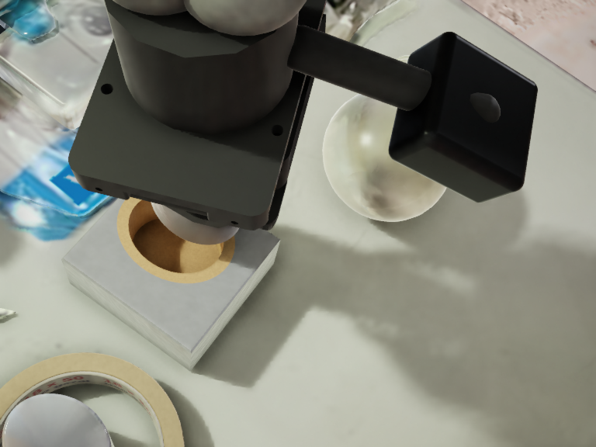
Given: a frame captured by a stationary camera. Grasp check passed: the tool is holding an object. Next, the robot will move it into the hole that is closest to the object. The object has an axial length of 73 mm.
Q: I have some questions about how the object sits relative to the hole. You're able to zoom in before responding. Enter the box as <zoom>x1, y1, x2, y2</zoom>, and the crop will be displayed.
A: <zoom>110, 20, 380, 290</zoom>
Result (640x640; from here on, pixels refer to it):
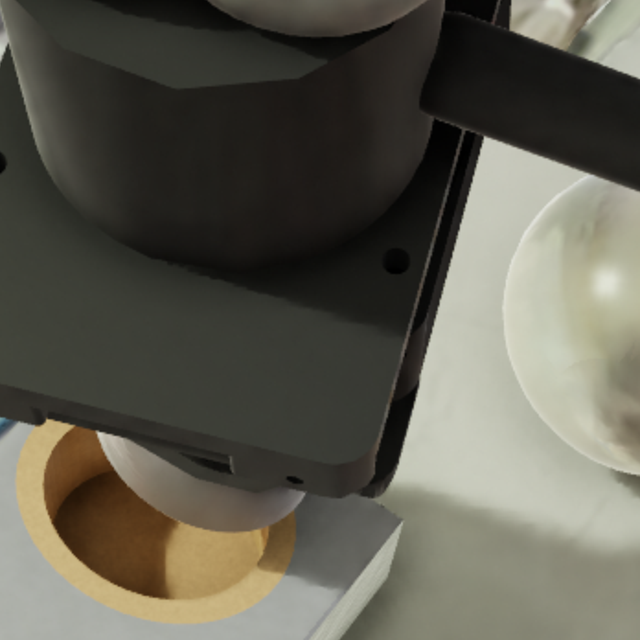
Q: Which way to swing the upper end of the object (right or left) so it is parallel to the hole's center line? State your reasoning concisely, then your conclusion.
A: Leading end at (204, 433)
10 mm back along its center line: (211, 418)
If it were straight, that would be at (205, 411)
The difference has a component of 6.2 px right
At about 4.89 px/mm, that's 6.2 / 4.89 = 1.3 mm
Its upper end leans asin(1.3 / 10) = 7° that way, so its leading end points left
Answer: Left
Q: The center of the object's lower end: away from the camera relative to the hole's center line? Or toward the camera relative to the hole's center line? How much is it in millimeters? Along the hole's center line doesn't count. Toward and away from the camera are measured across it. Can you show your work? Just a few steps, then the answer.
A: Leading end at (204, 433), hole at (156, 502)
Gap along the axis ≈ 15.4 mm
Pushed straight in, it lands at (203, 464)
Its miss has a component of 39.4 px away from the camera
Scale that way ≈ 4.18 px/mm
Offset = 39.4 / 4.18 = 9.4 mm
Answer: Away, 9.4 mm
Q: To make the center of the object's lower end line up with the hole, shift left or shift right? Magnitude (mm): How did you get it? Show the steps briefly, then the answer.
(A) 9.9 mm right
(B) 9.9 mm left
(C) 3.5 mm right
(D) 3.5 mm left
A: Leading end at (204, 433), hole at (156, 502)
Gap along the axis ≈ 15.4 mm
Pushed straight in, it lands at (203, 464)
Its miss has a component of 46.1 px right
Scale that way ≈ 4.65 px/mm
Offset = 46.1 / 4.65 = 9.9 mm
Answer: B
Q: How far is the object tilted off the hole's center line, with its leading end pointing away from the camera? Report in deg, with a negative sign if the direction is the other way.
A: +9
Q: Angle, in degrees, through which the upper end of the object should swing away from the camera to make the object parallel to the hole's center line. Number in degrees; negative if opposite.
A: +9
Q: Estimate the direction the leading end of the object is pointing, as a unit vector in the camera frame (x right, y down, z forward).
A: [-0.26, 0.27, 0.93]
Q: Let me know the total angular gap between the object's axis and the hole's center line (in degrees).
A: 11°
